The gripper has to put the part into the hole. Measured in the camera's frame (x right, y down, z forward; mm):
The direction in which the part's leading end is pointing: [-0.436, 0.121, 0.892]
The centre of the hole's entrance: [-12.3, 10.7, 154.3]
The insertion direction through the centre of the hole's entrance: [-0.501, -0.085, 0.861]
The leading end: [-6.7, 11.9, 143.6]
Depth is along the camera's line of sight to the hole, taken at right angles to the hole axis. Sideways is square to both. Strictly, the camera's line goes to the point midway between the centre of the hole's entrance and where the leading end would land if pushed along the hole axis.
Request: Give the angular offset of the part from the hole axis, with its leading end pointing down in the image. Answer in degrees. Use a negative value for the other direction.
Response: 9.8
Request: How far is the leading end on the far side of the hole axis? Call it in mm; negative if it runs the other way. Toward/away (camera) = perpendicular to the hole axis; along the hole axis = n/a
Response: -1
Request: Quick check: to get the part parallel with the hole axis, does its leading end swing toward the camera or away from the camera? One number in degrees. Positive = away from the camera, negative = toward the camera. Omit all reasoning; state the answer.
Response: -7.8
